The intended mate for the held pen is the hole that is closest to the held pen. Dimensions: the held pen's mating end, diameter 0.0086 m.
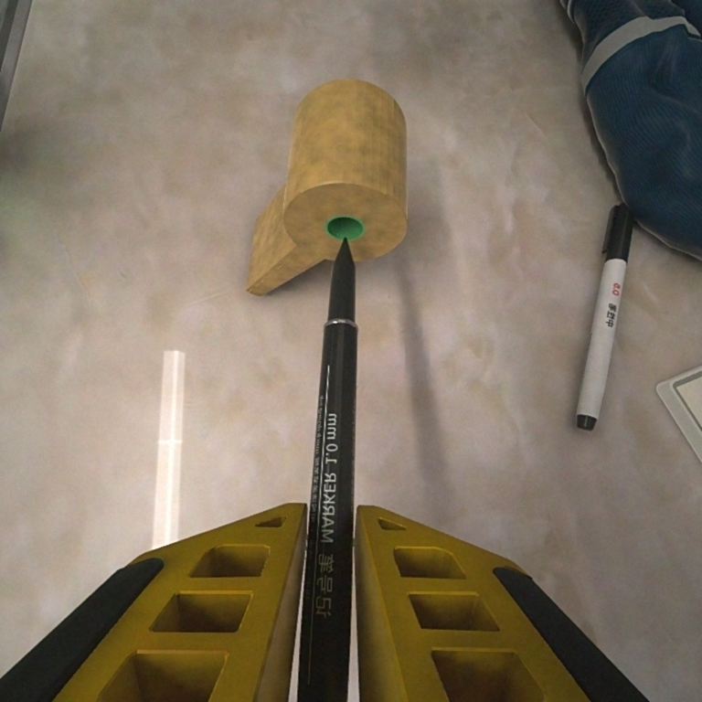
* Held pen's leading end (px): (345, 236)
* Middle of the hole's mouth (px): (344, 228)
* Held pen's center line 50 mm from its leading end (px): (339, 356)
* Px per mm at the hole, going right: 2.7
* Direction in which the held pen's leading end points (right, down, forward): [0.03, -0.86, 0.50]

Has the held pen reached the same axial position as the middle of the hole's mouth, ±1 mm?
No
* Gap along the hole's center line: 4.6 mm
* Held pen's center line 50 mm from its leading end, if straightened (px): (338, 369)
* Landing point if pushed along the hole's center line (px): (346, 226)
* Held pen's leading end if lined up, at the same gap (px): (344, 239)

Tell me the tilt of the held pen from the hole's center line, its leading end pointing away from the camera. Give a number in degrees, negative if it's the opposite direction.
12

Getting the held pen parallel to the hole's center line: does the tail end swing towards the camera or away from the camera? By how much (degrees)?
Away, 12°

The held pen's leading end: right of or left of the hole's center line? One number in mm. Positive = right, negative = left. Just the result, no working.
0.4
